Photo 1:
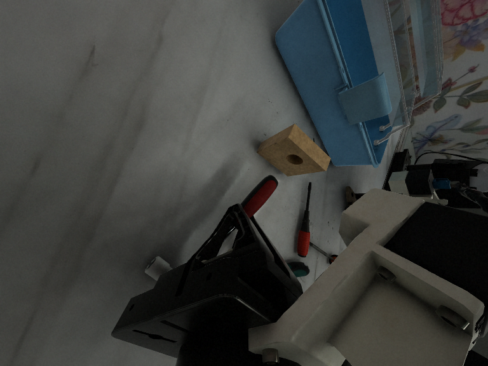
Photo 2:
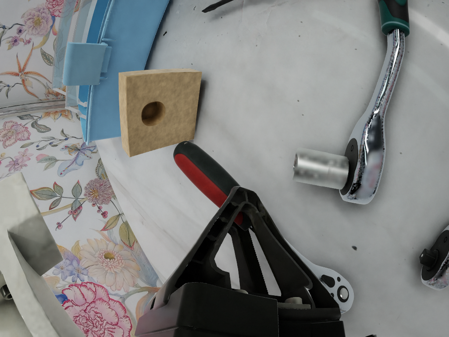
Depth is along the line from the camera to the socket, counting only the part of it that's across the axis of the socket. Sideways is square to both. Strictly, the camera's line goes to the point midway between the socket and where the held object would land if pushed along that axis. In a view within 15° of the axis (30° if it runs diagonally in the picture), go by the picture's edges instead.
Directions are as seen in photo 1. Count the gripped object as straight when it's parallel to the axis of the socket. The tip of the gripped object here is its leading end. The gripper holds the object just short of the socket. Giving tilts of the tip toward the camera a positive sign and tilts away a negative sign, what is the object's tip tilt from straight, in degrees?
-2°
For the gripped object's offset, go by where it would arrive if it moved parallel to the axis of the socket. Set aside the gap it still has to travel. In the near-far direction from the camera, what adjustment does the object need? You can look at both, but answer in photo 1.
Move it farther from the camera.
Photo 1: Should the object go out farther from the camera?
Yes
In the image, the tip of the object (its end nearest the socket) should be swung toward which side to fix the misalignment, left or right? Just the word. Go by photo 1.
left
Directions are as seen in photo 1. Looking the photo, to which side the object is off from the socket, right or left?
Left
